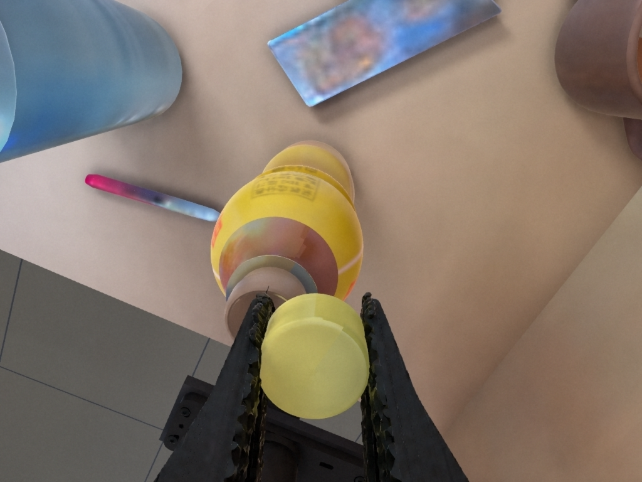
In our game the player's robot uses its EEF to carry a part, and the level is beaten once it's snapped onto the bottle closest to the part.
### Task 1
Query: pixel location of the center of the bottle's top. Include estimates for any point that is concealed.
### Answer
[263, 323]
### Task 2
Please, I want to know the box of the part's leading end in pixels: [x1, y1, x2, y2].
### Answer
[264, 292, 367, 386]
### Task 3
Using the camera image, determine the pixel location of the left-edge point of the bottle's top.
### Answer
[224, 315]
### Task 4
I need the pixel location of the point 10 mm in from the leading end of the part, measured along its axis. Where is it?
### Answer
[314, 358]
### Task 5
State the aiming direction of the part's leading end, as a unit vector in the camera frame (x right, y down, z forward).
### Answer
[0.03, -0.24, 0.97]
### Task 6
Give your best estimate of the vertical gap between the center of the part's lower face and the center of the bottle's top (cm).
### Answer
0.71
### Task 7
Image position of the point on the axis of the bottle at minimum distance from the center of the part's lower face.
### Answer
[259, 336]
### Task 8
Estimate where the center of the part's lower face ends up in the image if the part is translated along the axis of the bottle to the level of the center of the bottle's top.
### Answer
[317, 327]
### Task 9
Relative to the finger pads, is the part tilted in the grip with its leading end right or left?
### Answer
right
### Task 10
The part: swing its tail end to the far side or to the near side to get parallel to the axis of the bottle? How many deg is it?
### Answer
7 deg to the far side
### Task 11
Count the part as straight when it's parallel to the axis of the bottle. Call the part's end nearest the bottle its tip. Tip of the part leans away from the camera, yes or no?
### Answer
Yes
